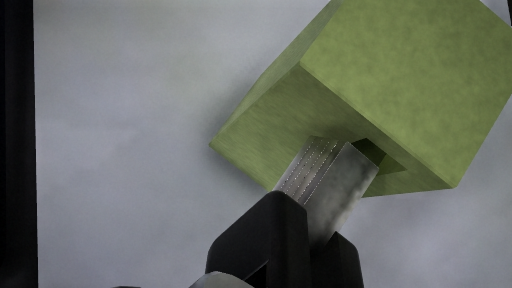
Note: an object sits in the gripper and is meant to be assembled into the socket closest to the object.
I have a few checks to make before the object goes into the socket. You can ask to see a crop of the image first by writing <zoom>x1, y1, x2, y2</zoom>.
<zoom>230, 40, 440, 250</zoom>
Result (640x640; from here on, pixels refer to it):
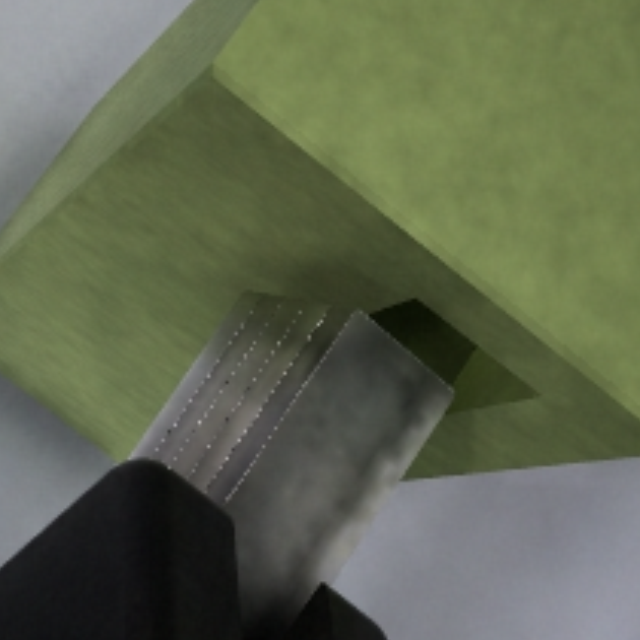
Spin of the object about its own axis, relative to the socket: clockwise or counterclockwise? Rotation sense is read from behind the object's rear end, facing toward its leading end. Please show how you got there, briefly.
Across its leading end, its midline runs from [300, 294] to [394, 375]
Matched to the socket, that would run from [293, 294] to [402, 376]
So it's rolled about 15° clockwise
=> clockwise
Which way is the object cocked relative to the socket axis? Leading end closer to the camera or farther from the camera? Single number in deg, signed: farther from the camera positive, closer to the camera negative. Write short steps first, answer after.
If it were straight, the object would be seen about 70° from end-on
It's seen about 76° from end-on
Its rear end leans 76 - 70 = 6° farther from the camera, so its leading end points closer to the camera
=> -6
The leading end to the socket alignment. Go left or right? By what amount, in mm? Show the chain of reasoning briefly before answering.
Leading end at [348, 335], socket at [424, 361]
Gap along the axis ≈ 1.6 mm
Pushed straight in, it lands at [360, 317]
Its miss has a component of 78.2 px left
Scale that way ≈ 14.48 px/mm
Offset = 78.2 / 14.48 = 5.4 mm
=> 5.4 mm right
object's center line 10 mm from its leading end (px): [269, 452]
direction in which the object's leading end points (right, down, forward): [0.57, -0.80, 0.17]
